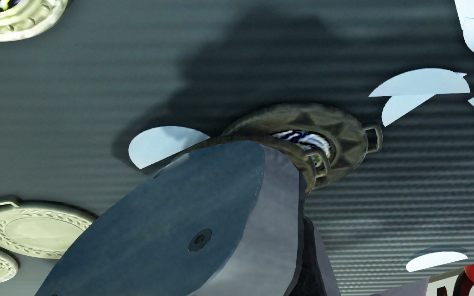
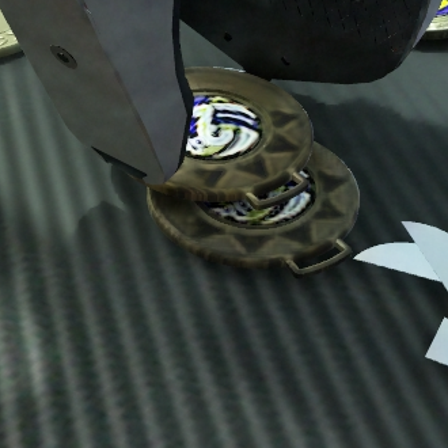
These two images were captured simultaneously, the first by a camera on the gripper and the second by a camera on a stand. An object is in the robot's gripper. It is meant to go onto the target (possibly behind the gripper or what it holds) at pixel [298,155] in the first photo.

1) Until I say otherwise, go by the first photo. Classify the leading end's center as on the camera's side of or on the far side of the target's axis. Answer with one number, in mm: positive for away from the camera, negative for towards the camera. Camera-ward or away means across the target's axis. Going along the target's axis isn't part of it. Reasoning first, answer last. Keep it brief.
The first photo: leading end at (247, 176), target at (298, 155)
The second photo: leading end at (214, 139), target at (259, 192)
Let g be the gap along the axis, d the offset away from the first photo's camera, and s the offset to the right in the first photo
s ≈ -13.1 mm
In the first photo it looks 4.0 mm out along the axis: 0.83 g + 0.55 d + 0.03 s = 4.0
In the second photo it looks -8.7 mm across the axis (right is positive): -0.9 d + 0.43 s = -8.7
Solving: g = 3.0 mm, d = 3.4 mm
Answer: +3.4
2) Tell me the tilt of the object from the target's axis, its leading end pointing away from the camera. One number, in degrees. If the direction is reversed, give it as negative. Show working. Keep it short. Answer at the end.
Leading end at (247, 176)
10 mm back along its center line: (249, 212)
If it were straight, that would be at (248, 212)
The difference has a component of 0.4 px towards the camera
At about 1.96 px/mm, that's 0.4 / 1.96 = 0.2 mm
Its tail end leans asin(0.2 / 10) = 1° that way, so its leading end points away from the camera
Answer: +1
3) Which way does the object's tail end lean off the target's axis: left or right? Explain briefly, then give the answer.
Leading end at (247, 176)
10 mm back along its center line: (249, 212)
If it were straight, that would be at (248, 212)
The difference has a component of 1.3 px right
At about 4.17 px/mm, that's 1.3 / 4.17 = 0.3 mm
Its tail end leans asin(0.3 / 10) = 2° that way, so its leading end points left
Answer: Right
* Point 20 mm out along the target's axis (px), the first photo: (306, 228)
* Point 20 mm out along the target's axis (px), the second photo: (266, 96)
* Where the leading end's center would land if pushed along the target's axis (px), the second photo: (214, 153)
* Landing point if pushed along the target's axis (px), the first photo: (246, 166)
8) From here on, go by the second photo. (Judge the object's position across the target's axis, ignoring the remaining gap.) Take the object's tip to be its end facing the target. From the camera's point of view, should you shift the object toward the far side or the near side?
The near side
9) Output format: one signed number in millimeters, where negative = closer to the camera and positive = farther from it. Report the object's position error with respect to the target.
10.7
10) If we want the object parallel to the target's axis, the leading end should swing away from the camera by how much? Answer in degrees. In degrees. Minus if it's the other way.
-1
